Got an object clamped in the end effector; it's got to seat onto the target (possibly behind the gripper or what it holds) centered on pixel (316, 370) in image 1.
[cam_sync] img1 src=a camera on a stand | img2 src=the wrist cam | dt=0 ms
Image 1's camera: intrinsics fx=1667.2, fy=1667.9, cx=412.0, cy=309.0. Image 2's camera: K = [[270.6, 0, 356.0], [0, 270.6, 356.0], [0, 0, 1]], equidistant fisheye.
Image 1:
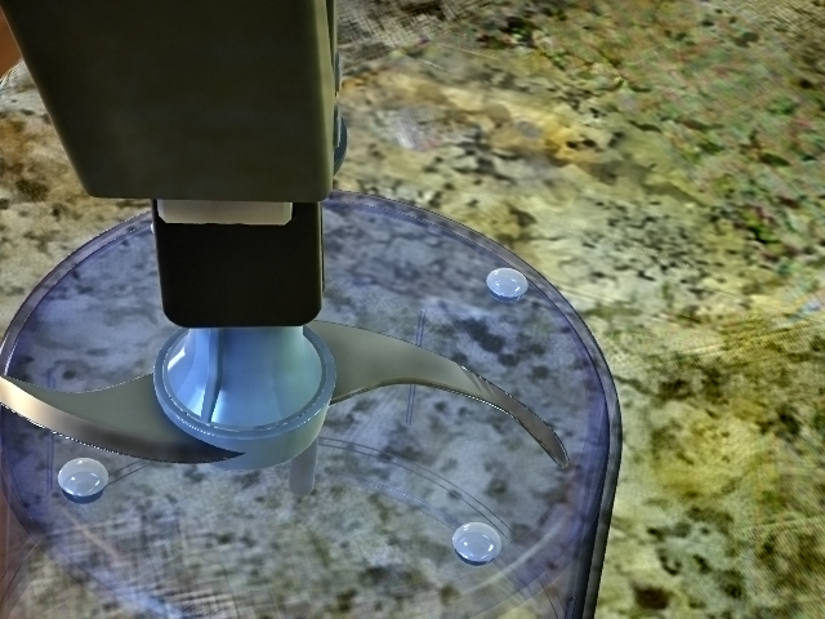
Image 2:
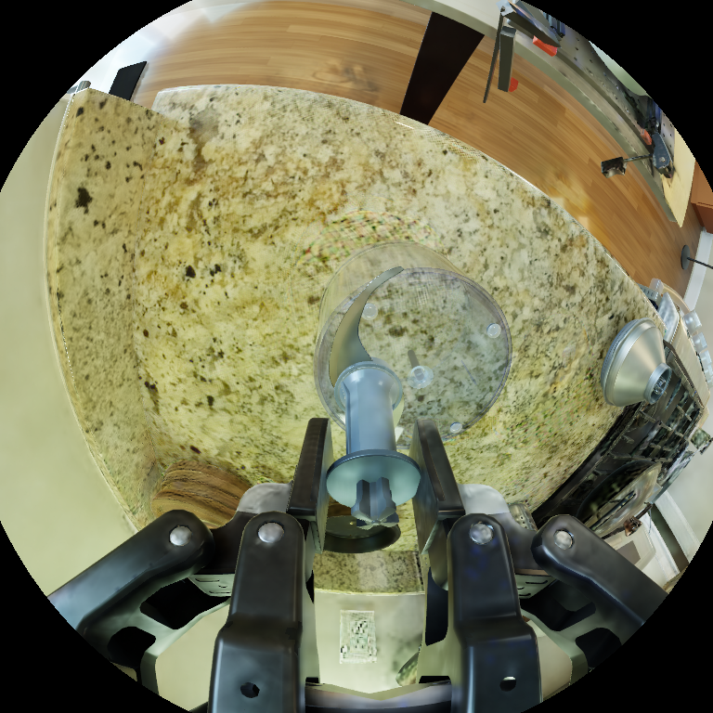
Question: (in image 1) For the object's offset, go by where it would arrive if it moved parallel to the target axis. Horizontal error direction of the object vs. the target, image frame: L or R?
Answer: L

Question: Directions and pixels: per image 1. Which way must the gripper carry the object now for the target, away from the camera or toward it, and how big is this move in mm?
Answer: Away from the camera, 31 mm.

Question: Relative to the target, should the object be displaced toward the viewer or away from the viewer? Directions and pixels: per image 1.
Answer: Away from the viewer

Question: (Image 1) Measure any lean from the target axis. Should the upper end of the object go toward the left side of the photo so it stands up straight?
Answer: No

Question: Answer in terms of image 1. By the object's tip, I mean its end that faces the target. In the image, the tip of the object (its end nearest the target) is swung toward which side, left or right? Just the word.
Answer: right

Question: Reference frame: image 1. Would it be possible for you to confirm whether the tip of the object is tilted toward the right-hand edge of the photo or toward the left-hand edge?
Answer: It is tilted toward the right-hand edge.
